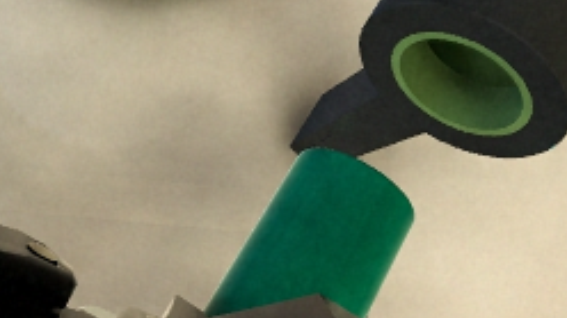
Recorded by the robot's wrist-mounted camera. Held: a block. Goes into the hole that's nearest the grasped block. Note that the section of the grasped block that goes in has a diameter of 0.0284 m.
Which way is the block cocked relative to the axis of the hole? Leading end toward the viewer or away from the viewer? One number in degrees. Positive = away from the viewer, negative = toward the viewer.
-3
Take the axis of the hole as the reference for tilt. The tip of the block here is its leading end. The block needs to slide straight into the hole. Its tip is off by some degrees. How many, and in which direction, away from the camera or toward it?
3 degrees, toward the camera.
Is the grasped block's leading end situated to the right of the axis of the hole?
No
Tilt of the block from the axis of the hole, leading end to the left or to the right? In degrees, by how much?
0°
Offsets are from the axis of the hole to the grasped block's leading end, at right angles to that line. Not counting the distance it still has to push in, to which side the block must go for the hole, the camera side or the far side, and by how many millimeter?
To the camera side, 11.4 mm.
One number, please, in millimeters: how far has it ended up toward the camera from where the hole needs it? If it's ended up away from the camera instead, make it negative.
-11.4 mm
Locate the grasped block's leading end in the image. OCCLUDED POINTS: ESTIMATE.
[356, 187]
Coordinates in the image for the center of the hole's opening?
[459, 86]
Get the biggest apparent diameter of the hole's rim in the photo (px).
133 px
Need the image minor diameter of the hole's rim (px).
75 px
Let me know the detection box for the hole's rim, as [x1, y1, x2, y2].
[399, 39, 522, 129]
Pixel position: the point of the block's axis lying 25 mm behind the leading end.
[299, 289]
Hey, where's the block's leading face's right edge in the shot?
[414, 220]
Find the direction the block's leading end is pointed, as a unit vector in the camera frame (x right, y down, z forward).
[0.47, -0.72, 0.52]
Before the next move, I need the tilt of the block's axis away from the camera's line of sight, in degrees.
68°
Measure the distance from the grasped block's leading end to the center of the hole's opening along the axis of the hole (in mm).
27.9 mm
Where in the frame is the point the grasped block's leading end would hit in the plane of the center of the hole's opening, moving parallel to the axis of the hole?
[409, 91]
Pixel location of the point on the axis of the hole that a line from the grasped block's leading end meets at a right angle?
[407, 187]
